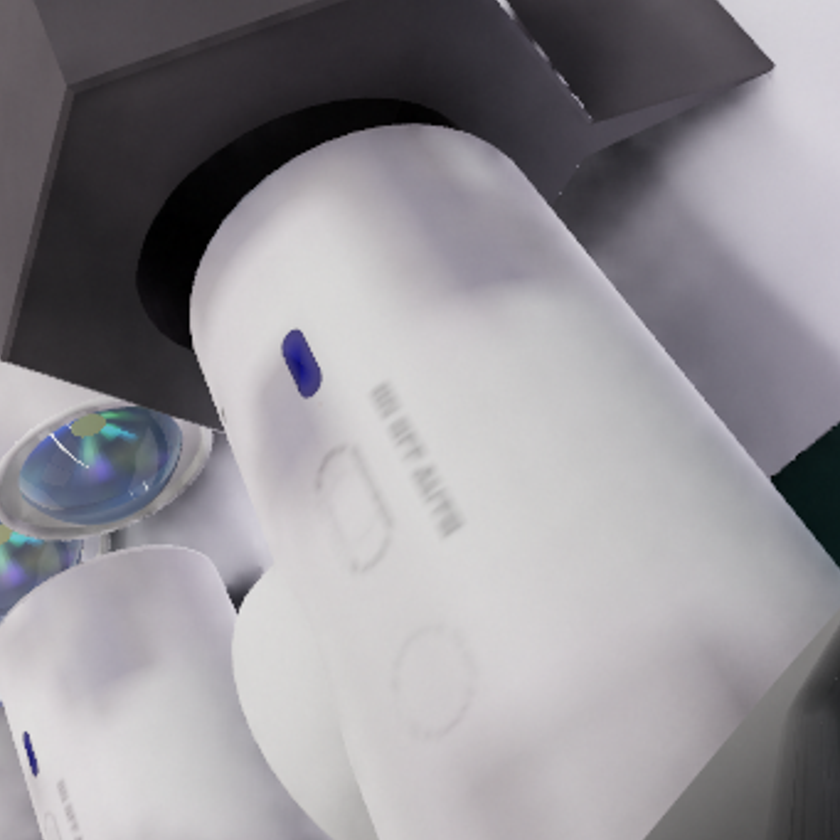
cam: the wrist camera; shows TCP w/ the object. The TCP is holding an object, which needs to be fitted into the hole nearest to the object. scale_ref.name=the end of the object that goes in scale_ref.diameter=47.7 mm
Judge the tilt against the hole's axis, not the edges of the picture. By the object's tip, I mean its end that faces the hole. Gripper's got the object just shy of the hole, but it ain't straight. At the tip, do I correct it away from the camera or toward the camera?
Toward
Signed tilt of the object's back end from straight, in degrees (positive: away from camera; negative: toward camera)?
-11°
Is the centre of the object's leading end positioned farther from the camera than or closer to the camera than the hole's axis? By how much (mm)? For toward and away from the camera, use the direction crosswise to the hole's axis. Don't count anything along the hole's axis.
Closer, 0.2 mm
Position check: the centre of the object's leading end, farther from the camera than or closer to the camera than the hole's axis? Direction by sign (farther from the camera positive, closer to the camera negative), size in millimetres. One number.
-0.2
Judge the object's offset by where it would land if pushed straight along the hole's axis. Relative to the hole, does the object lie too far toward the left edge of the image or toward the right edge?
It lies too far toward the right edge.
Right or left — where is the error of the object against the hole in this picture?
Right
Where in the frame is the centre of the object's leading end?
(368, 282)
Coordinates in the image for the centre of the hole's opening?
(316, 243)
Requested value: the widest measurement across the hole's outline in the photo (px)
366 px
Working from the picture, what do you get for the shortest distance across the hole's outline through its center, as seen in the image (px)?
228 px
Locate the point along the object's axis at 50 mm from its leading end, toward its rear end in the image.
(543, 589)
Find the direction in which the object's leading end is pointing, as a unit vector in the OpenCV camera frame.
[-0.37, -0.68, 0.64]
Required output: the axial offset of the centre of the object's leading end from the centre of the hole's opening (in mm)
9.5 mm
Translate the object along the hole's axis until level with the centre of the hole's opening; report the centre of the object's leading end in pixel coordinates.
(341, 230)
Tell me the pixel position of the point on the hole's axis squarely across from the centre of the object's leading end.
(343, 296)
